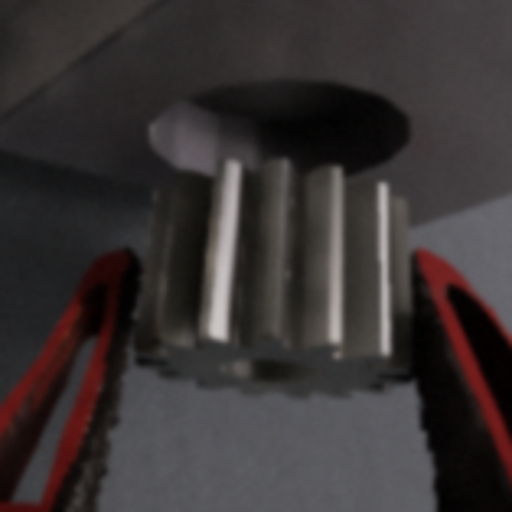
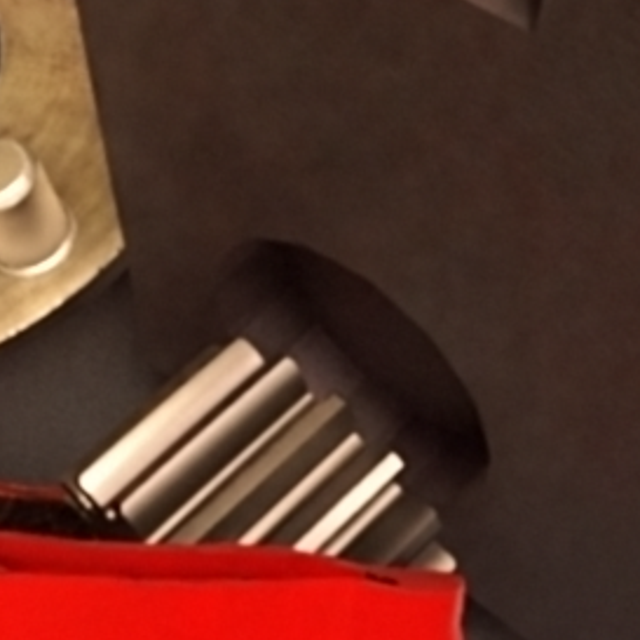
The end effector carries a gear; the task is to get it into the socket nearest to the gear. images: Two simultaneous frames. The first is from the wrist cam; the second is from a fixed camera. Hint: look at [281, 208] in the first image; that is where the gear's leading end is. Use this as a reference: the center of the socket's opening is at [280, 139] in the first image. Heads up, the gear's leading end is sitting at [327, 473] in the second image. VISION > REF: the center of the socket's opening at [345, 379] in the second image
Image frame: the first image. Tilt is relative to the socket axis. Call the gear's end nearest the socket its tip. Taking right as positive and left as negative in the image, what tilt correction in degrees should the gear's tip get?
-5°
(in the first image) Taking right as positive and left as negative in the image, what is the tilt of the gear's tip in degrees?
5°
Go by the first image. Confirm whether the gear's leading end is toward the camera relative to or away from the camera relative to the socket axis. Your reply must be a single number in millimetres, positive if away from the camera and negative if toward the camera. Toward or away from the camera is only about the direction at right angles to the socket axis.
+7.4
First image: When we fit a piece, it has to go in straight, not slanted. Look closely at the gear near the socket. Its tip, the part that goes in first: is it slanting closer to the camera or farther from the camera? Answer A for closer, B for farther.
B
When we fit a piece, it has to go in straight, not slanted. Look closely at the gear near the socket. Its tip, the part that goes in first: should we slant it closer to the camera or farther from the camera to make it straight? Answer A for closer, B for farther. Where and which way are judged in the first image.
A
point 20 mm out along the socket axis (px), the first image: [283, 261]
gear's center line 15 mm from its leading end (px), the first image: [276, 301]
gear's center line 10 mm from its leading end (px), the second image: [270, 526]
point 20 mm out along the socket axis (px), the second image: [239, 489]
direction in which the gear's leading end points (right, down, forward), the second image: [0.70, -0.68, 0.21]
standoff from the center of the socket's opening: 9.3 mm
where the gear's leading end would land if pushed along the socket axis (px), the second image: [373, 423]
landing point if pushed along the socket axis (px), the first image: [279, 156]
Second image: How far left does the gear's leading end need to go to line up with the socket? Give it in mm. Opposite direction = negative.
+6.3
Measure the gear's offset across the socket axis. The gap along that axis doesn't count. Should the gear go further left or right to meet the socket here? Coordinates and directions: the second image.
left
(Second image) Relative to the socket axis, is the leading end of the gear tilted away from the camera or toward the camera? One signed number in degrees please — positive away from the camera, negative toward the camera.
-3
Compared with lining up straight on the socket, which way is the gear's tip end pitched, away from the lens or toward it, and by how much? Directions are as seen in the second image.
Toward the lens, 3°
